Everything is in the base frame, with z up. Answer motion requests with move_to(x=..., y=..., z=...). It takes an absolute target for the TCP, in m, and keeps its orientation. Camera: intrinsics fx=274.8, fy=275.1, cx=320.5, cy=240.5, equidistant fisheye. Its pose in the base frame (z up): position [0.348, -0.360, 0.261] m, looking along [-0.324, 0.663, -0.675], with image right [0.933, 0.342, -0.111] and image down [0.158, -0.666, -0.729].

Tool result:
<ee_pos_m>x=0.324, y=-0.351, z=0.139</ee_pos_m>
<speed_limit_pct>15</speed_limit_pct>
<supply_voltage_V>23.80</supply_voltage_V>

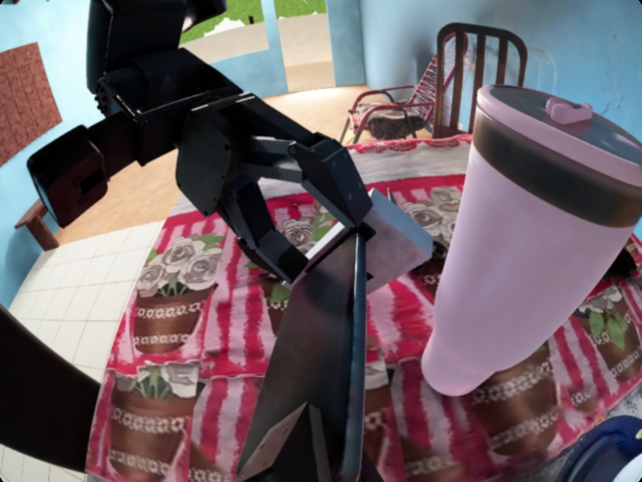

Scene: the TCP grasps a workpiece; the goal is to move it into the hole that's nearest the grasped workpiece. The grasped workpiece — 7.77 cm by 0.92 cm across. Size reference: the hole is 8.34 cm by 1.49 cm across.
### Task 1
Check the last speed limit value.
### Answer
15%
